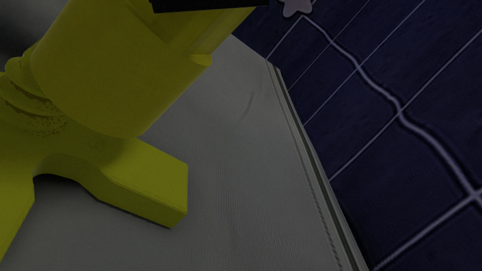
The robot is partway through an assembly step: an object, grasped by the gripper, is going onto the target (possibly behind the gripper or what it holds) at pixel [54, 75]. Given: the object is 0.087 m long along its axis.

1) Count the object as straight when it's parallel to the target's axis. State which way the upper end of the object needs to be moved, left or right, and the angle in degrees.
Left, 6 degrees
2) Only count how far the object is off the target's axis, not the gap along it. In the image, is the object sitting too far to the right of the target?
Yes
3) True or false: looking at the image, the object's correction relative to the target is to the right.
False
